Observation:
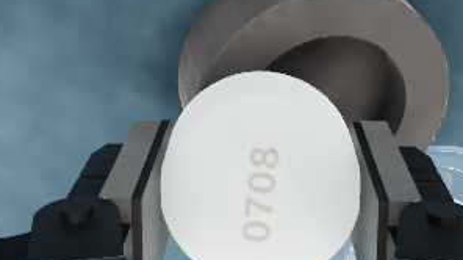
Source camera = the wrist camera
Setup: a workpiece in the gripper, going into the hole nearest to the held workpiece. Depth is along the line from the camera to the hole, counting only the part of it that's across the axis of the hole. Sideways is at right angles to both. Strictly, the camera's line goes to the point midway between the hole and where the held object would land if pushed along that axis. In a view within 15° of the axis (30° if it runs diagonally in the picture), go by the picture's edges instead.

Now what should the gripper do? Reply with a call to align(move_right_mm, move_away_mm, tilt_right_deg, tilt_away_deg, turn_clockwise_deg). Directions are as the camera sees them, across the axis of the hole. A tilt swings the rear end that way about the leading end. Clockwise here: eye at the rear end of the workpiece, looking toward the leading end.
align(15.9, 7.0, 8, 17, 0)

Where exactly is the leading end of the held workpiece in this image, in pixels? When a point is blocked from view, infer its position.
(260, 157)

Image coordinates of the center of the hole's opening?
(325, 113)

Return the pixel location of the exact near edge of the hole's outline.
(294, 46)

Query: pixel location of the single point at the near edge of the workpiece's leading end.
(223, 76)

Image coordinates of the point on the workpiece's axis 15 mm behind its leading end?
(260, 191)

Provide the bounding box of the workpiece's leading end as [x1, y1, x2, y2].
[169, 69, 351, 240]

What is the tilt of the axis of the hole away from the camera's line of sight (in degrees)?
38 deg

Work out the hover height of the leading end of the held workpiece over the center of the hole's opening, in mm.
12 mm

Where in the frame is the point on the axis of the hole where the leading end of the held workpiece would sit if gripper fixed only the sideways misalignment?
(344, 145)

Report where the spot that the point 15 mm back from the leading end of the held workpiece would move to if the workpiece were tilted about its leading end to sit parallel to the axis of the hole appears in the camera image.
(280, 206)

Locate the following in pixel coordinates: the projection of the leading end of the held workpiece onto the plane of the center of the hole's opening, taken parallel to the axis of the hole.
(246, 123)

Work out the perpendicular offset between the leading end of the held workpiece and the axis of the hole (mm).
17 mm
